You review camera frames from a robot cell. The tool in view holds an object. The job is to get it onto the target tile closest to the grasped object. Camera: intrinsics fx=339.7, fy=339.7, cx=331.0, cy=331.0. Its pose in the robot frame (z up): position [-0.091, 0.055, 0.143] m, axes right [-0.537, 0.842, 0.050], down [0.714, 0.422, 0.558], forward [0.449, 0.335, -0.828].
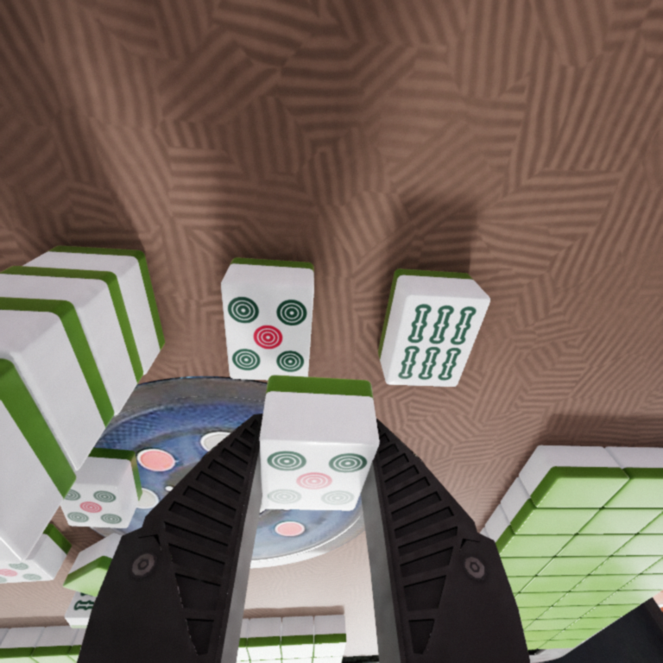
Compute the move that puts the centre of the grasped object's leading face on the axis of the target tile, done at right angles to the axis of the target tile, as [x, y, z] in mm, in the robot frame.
[-7.2, -26.9, 0.0]

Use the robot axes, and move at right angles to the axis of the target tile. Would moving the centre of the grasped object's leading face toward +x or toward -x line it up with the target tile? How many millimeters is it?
-x, 7.2 mm

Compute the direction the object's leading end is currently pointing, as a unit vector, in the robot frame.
[-0.11, -0.05, -0.99]

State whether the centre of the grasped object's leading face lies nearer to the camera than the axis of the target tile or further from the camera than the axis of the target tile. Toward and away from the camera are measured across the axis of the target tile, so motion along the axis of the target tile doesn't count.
Further

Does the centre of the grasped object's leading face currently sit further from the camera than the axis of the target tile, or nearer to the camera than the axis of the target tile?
Further

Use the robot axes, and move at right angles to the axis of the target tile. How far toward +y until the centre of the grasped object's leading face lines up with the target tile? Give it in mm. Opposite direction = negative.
-26.9

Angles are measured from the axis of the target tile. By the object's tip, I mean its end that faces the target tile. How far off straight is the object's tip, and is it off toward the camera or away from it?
7°, toward the camera

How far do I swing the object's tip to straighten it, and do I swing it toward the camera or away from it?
7°, away from the camera

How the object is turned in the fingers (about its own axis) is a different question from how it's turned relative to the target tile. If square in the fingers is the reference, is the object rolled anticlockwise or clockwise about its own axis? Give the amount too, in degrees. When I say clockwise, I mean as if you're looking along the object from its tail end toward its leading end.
Clockwise, 2 deg

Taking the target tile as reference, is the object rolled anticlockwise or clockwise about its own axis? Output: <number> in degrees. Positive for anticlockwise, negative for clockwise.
-1

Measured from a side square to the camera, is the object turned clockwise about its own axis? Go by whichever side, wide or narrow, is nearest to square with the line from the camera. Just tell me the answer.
Yes

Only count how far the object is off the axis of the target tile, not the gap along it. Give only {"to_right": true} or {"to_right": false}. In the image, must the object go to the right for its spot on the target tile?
{"to_right": false}

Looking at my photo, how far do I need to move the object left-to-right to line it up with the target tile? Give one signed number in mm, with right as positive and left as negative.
-21.1 mm

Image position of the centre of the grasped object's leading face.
(314, 417)

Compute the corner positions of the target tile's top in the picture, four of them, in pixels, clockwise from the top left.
(219, 281), (314, 286), (307, 383), (229, 380)

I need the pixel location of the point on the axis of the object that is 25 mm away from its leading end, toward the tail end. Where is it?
(314, 480)

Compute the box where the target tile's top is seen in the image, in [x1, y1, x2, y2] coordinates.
[219, 281, 314, 383]

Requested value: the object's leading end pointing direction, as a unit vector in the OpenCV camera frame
[-0.03, -0.66, 0.76]

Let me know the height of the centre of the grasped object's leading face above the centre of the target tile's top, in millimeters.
26.4 mm

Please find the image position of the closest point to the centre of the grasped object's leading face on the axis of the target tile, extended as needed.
(260, 380)

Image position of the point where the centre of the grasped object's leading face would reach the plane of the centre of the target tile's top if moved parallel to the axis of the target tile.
(314, 373)
